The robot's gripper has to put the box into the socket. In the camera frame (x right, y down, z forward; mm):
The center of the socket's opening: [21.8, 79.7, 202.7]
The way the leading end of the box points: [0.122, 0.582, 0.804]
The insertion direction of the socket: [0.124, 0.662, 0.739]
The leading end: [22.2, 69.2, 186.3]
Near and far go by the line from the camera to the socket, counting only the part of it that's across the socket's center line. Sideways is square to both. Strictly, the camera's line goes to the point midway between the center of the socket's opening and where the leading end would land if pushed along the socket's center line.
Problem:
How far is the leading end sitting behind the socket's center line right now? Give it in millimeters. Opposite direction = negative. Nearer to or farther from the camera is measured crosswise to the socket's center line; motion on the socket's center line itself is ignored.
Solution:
-3.2
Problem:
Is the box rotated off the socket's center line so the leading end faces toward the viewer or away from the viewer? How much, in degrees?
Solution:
Away, 5.9°
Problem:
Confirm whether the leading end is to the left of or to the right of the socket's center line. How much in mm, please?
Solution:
Right, 2.7 mm
